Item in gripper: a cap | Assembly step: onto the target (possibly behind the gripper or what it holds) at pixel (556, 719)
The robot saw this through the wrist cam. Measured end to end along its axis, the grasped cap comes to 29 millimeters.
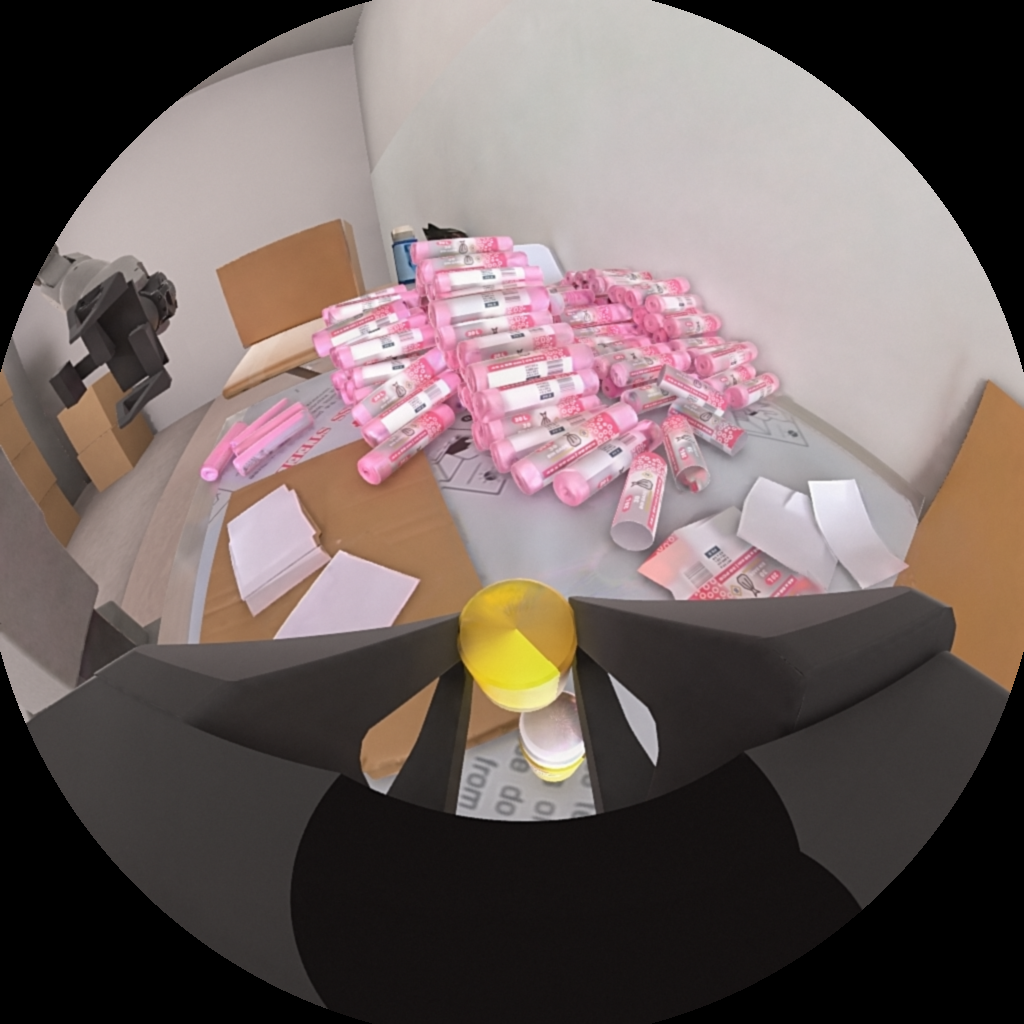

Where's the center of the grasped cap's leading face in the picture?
(522, 667)
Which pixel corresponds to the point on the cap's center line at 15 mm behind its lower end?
(519, 650)
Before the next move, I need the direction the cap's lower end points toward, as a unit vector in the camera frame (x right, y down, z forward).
[0.07, 0.65, 0.76]
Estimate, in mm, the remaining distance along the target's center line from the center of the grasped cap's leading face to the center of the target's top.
Can't tell exactly when looking along the axis: about 0 to 12 mm. A side view would help.
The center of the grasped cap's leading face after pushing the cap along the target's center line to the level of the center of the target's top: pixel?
(523, 672)
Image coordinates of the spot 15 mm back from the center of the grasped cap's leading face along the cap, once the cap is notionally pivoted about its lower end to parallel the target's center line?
(518, 645)
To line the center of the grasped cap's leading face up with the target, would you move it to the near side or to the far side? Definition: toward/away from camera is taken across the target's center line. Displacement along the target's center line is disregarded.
Near side
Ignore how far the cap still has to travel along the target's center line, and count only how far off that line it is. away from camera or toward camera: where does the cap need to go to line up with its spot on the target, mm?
toward camera, 15.4 mm
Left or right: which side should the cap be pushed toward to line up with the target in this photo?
right
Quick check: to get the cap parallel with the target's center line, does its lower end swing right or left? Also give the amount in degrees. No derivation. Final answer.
1° right
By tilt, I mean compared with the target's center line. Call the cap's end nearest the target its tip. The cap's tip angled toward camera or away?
away
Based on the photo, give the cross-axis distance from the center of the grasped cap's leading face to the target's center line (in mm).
17.1
